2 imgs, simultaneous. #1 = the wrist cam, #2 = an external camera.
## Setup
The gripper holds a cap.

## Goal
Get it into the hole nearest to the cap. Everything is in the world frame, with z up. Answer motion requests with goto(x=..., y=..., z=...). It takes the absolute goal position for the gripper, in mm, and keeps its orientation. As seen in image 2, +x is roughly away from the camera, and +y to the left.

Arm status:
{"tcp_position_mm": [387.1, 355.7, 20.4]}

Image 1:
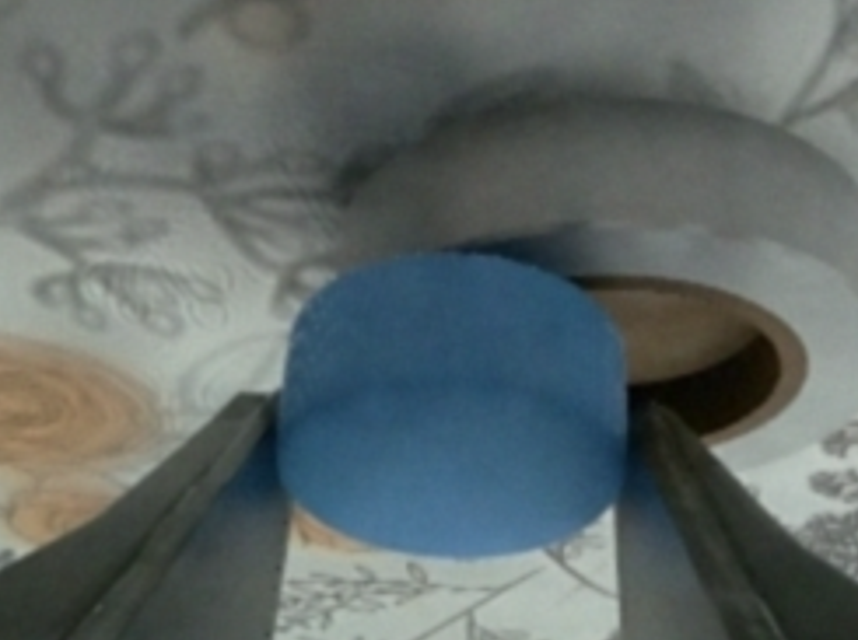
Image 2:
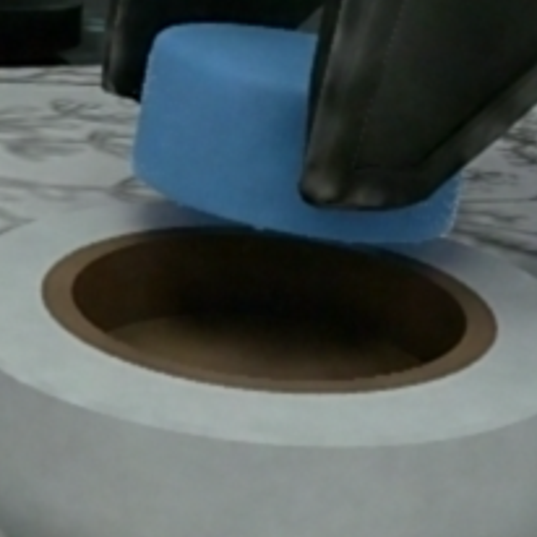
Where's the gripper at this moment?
[387.1, 355.7, 20.4]
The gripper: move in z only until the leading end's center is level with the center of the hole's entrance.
goto(x=387.1, y=355.7, z=16.3)
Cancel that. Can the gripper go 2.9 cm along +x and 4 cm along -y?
goto(x=416.1, y=315.7, z=20.4)
